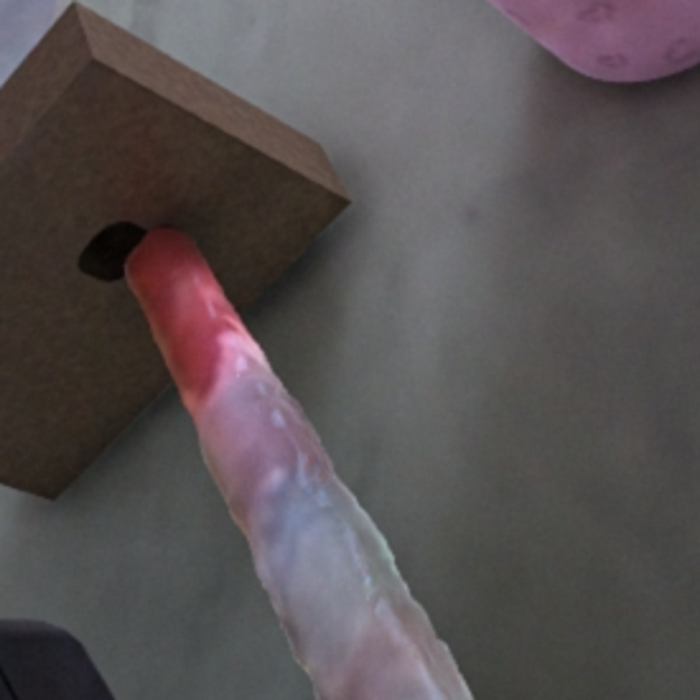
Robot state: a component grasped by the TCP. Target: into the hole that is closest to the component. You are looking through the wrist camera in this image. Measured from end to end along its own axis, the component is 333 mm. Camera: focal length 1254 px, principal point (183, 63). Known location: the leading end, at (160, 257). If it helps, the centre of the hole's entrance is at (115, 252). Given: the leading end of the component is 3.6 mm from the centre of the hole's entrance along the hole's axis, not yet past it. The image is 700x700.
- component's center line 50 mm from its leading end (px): (218, 367)
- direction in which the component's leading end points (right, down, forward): [-0.27, -0.35, 0.90]
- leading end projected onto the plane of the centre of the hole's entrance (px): (156, 248)
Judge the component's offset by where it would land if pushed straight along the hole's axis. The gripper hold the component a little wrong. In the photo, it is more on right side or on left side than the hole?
Right side
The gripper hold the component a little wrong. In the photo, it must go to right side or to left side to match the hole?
Left side
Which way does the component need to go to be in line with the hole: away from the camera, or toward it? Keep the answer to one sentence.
It needs to go toward the camera.
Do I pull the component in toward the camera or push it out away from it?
Pull it in toward the camera, 3.2 mm.
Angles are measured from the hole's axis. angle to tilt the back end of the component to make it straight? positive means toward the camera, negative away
-12°
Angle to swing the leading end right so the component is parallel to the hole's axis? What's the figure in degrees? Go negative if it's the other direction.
5
